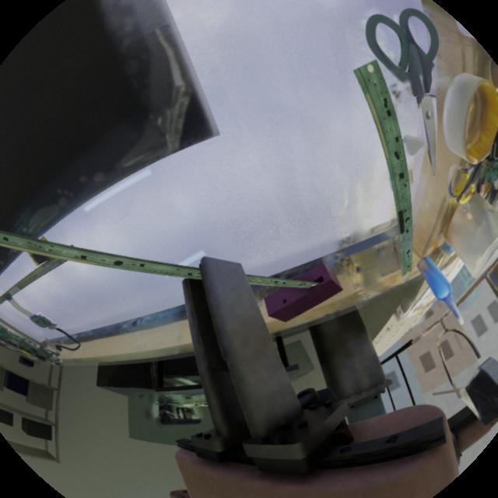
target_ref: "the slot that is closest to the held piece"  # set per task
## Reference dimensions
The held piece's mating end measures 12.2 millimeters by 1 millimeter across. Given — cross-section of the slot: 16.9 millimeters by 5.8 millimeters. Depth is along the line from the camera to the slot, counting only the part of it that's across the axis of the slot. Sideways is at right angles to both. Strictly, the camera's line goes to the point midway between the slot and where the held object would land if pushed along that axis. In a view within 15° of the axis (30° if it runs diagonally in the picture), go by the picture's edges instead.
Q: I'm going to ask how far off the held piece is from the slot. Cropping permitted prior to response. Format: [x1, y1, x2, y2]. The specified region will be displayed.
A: [240, 250, 340, 350]
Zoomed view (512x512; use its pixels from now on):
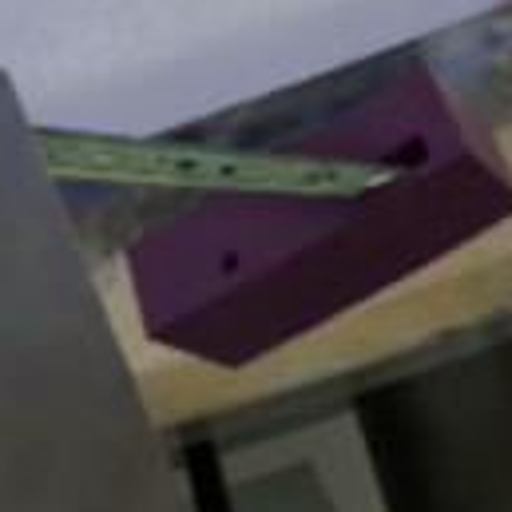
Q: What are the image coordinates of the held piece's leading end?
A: (379, 181)
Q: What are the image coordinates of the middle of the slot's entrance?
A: (389, 167)
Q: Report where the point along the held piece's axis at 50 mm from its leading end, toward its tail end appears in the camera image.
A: (226, 169)
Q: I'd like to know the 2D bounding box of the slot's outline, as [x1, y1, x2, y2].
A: [348, 133, 431, 201]
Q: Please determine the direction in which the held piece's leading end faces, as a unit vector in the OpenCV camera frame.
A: [0.71, 0.17, 0.68]
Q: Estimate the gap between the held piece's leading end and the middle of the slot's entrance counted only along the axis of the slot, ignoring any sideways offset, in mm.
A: 2.5 mm
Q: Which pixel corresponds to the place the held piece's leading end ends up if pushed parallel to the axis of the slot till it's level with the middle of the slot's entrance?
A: (384, 185)
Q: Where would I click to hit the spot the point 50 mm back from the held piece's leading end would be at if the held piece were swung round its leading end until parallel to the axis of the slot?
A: (239, 80)
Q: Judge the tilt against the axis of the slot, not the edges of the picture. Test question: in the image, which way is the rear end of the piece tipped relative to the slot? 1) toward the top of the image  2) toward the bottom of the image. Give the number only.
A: 2
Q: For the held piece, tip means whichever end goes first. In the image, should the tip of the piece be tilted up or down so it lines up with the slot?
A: down
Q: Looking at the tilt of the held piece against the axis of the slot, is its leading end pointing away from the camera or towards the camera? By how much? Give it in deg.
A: Away, 8°
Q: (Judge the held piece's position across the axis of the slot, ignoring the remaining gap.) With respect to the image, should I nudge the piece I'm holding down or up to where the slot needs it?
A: up
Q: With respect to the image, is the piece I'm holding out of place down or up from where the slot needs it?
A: down
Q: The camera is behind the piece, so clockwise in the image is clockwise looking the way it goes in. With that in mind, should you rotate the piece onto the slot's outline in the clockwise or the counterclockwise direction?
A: Rotate it in the counterclockwise direction.
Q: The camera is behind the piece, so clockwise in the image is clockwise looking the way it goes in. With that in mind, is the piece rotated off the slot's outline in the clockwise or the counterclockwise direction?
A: It's rotated off in the clockwise direction.
